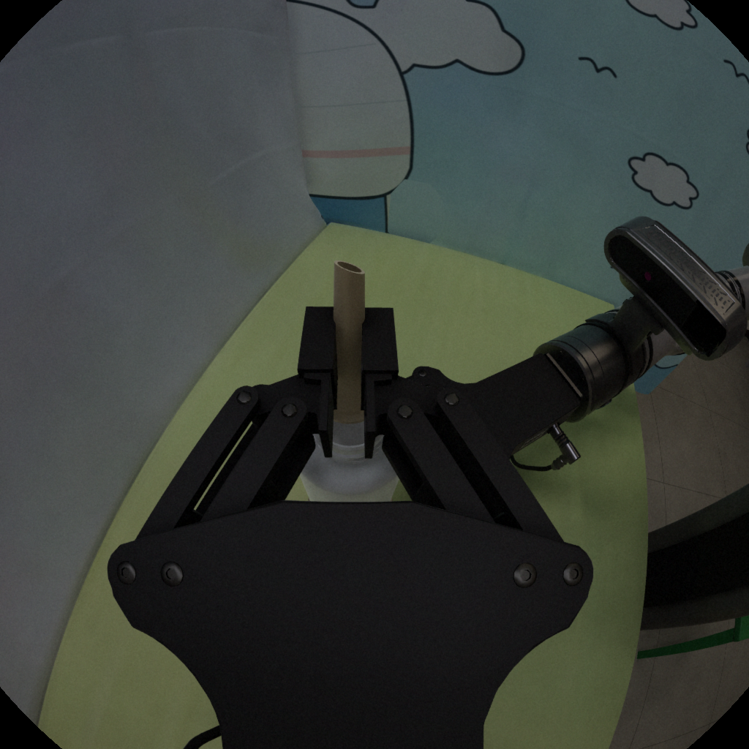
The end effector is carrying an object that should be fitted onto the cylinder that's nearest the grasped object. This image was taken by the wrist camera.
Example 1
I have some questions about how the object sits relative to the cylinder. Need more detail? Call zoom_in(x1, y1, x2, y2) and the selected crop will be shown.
zoom_in(190, 190, 520, 520)
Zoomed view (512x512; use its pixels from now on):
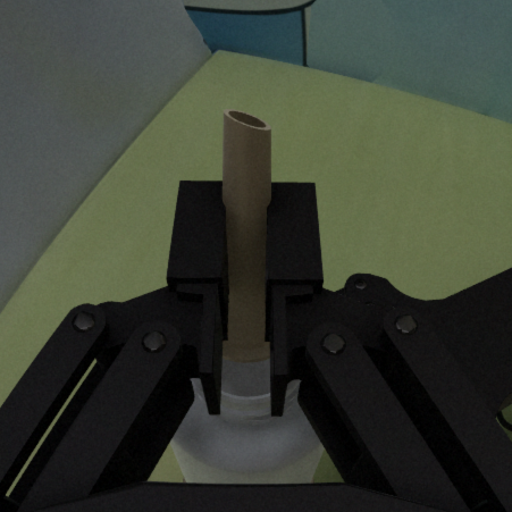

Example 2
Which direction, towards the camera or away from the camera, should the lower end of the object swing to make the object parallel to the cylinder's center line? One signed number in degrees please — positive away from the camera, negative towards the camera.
2

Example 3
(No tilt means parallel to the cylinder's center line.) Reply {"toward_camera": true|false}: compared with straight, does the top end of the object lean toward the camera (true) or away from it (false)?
{"toward_camera": false}

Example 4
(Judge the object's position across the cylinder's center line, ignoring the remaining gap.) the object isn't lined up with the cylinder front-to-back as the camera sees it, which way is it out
back, away from the camera

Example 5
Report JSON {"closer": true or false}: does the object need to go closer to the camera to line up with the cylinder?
{"closer": true}
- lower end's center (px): [246, 316]
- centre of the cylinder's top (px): [248, 347]
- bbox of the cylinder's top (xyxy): [188, 298, 307, 402]
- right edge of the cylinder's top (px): [308, 347]
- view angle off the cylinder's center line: 30°
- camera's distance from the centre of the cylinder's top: 10.3 cm
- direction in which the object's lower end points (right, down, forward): [-0.06, 0.63, 0.78]
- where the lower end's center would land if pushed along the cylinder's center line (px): [246, 319]
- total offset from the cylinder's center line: 6.5 mm
